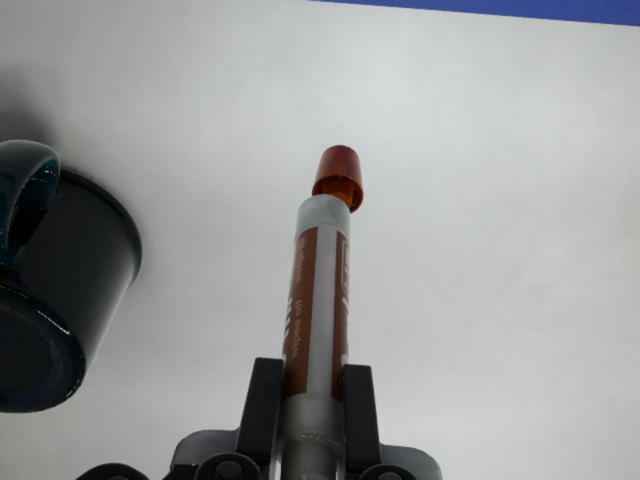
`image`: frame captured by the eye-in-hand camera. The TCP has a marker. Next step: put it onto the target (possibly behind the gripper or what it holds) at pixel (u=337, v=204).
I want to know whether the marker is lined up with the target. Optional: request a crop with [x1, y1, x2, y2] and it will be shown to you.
[240, 140, 400, 300]
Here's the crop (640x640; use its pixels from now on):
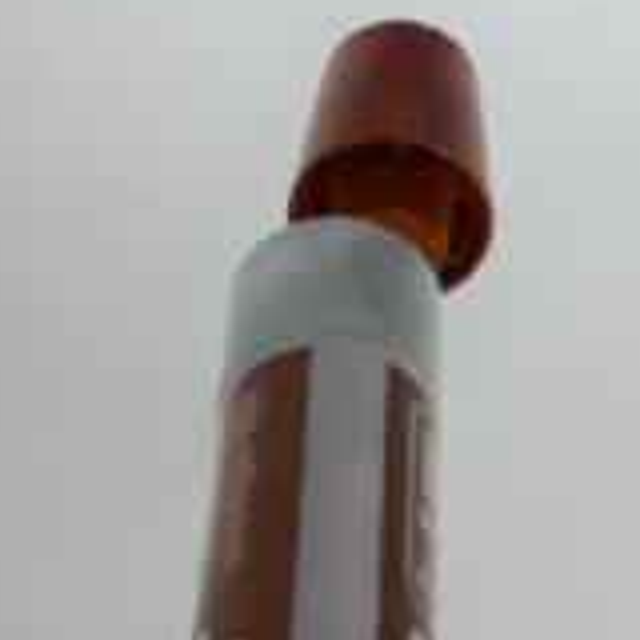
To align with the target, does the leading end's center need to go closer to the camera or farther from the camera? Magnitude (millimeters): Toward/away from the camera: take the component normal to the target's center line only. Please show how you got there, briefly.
Leading end at (335, 304), target at (388, 256)
Gap along the axis ≈ 12.3 mm
Pushed straight on, it lands at (342, 220)
Its miss has a component of 32.3 px closer to the camera
Scale that way ≈ 9.7 px/mm
Offset = 32.3 / 9.7 = 3.3 mm
Answer: 3.3 mm farther
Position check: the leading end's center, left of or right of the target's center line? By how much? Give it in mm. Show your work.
Leading end at (335, 304), target at (388, 256)
Gap along the axis ≈ 12.3 mm
Pushed straight on, it lands at (342, 220)
Its miss has a component of 48.0 px left
Scale that way ≈ 11.67 px/mm
Offset = 48.0 / 11.67 = 4.1 mm
Answer: 4.1 mm left
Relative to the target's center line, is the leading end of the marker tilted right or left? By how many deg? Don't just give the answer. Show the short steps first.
Leading end at (335, 304)
30 mm back along its center line: (321, 541)
If it were straight, that would be at (316, 539)
The difference has a component of 4.8 px right
At about 13.64 px/mm, that's 4.8 / 13.64 = 0.4 mm
Its rear end leans asin(0.4 / 30) = 1° that way, so its leading end points left
Answer: 1° left
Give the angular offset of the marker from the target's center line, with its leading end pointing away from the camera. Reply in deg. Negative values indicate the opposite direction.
0
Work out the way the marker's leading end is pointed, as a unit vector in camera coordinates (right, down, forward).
[0.04, -0.61, 0.79]
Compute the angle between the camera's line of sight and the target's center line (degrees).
34
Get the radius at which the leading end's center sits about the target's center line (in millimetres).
5.3
